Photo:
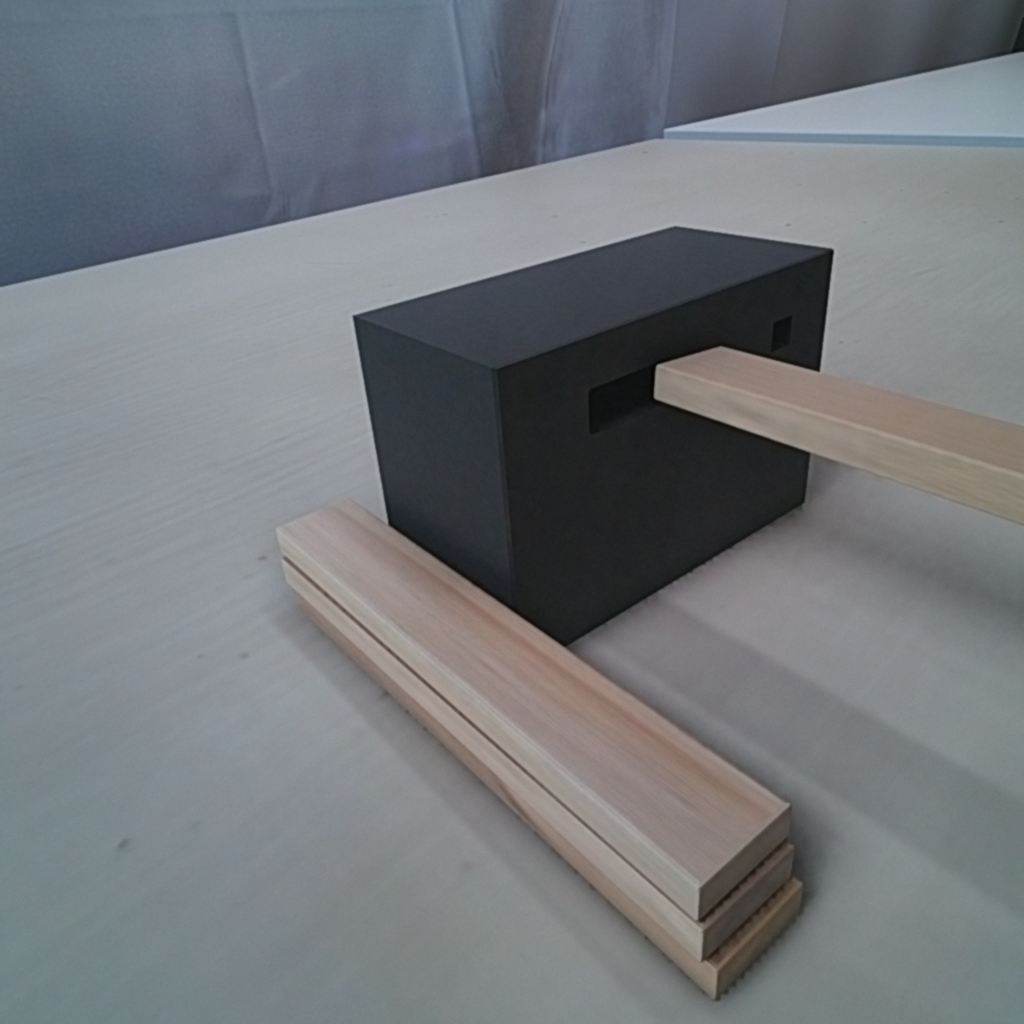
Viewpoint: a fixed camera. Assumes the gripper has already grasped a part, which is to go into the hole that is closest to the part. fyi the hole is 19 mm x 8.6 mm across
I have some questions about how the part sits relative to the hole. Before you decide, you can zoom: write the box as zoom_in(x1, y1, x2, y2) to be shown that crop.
zoom_in(440, 90, 970, 620)
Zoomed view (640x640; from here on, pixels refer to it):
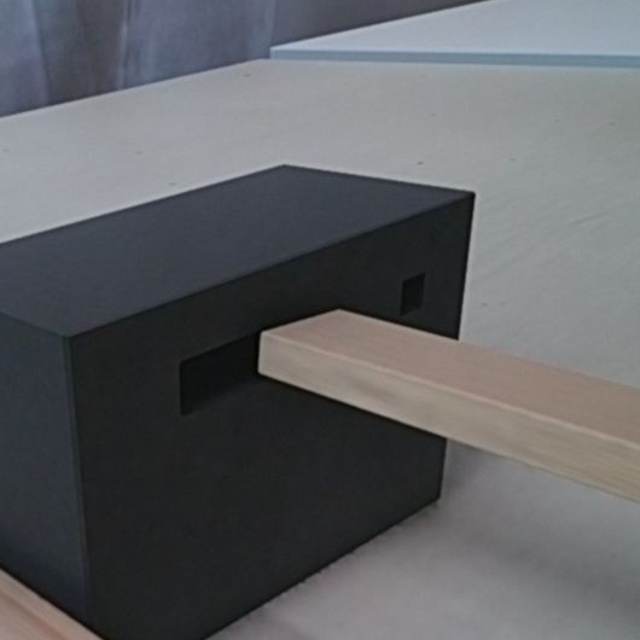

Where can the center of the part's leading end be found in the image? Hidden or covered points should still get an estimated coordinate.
(298, 340)

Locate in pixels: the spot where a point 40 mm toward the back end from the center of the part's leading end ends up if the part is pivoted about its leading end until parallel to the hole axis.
(562, 419)

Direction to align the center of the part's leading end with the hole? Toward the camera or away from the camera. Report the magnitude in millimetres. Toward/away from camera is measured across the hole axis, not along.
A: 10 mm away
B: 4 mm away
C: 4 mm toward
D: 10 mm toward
D

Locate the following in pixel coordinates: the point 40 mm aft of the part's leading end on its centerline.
(561, 419)

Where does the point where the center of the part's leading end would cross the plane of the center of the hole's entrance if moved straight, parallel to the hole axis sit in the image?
(285, 336)

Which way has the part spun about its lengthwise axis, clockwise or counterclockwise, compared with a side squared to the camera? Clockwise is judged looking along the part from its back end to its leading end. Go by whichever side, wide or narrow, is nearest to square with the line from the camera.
Counterclockwise

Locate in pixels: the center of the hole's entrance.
(228, 371)

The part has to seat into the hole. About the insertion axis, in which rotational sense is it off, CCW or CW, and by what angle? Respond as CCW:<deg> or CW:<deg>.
CW:4

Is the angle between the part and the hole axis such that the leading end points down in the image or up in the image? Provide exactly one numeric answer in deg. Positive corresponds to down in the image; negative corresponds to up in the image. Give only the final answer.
0

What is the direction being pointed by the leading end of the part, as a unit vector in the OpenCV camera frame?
[-0.62, -0.35, 0.70]

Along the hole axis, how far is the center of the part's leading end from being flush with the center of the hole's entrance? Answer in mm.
3 mm
